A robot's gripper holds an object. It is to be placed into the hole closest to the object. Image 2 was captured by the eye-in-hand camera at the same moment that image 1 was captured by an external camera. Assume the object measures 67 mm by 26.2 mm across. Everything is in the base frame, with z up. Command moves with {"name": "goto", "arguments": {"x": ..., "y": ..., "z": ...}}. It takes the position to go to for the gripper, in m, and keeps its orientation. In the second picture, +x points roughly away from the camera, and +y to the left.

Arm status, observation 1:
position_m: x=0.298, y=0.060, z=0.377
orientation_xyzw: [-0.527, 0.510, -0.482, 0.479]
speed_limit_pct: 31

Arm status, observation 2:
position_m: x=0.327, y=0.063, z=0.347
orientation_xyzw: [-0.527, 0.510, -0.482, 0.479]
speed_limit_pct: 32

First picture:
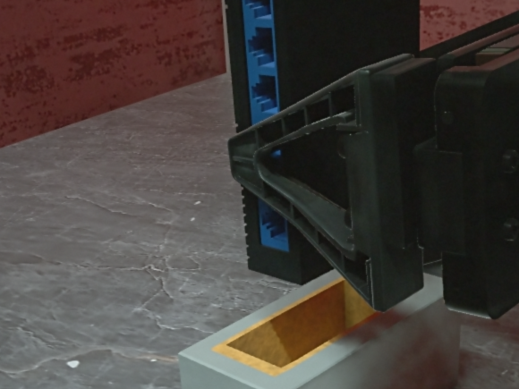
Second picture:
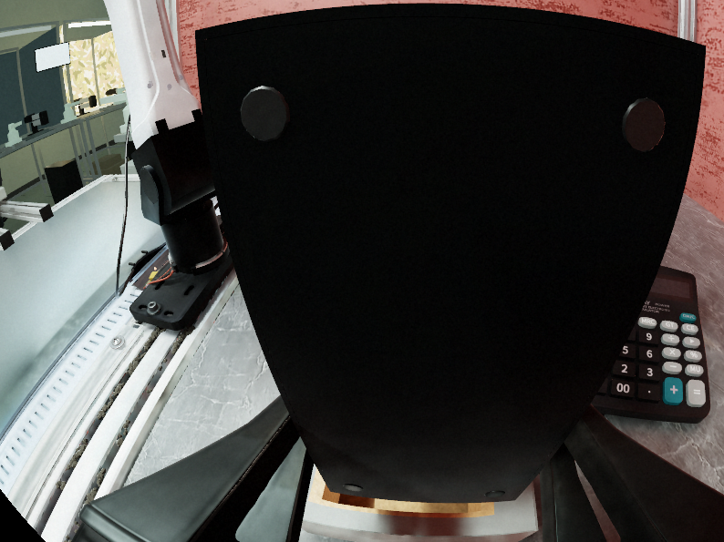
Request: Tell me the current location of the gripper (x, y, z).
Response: x=0.327, y=0.063, z=0.347
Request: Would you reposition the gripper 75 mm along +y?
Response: {"name": "goto", "arguments": {"x": 0.327, "y": 0.138, "z": 0.347}}
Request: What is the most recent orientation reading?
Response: [-0.527, 0.510, -0.482, 0.479]
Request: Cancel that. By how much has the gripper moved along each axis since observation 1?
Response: x=0.029, y=0.003, z=-0.030
